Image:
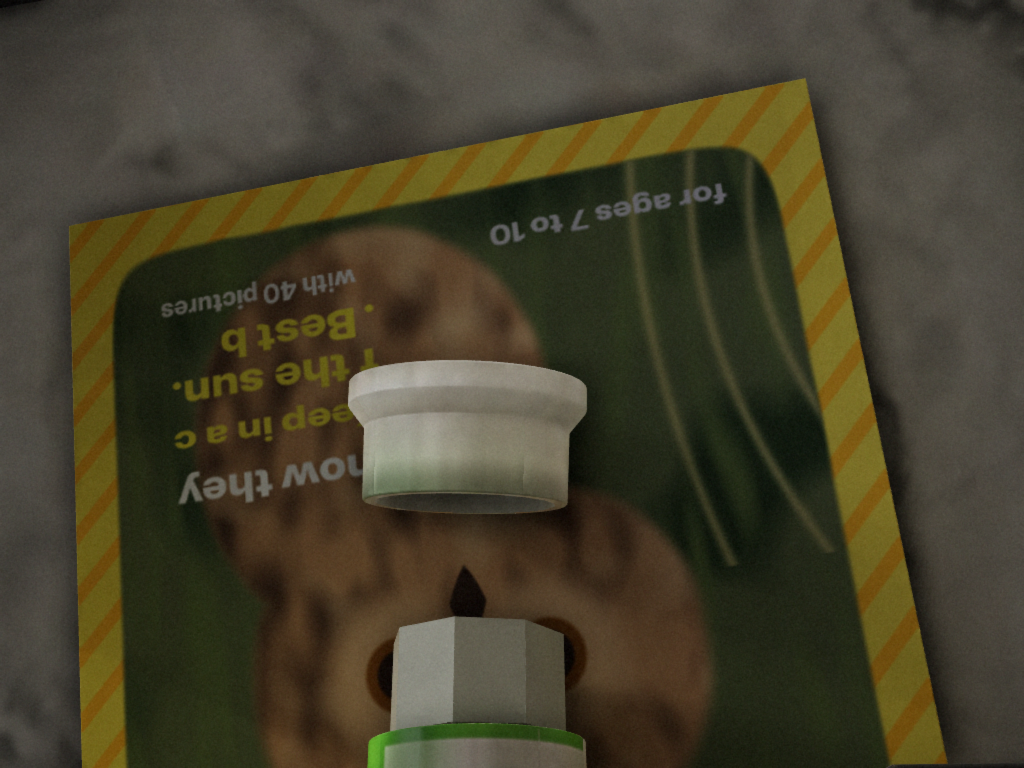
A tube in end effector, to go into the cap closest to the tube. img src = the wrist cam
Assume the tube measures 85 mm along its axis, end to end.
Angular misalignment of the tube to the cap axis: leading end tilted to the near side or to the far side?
far side
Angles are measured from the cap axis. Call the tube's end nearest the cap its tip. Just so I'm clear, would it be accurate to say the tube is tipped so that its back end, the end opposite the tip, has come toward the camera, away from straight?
Yes
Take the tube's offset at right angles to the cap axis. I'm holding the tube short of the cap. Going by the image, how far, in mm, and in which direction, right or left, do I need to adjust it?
2 mm, left
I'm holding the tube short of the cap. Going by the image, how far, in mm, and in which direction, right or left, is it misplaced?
2 mm, right
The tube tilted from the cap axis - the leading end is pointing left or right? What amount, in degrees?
left, 1°
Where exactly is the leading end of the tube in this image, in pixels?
x=477, y=638
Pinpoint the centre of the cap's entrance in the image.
x=465, y=503
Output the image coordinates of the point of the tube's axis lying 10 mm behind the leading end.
x=477, y=712
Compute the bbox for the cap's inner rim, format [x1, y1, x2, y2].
[374, 493, 553, 512]
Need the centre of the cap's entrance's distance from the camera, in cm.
16.8 cm
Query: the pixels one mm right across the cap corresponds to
7.1
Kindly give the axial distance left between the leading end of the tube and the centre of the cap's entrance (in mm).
19 mm
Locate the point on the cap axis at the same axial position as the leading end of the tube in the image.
x=461, y=638
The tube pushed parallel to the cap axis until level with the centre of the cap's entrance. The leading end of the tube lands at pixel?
x=480, y=504
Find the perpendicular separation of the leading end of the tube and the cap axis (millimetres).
2 mm
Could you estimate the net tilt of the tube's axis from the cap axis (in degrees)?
15°
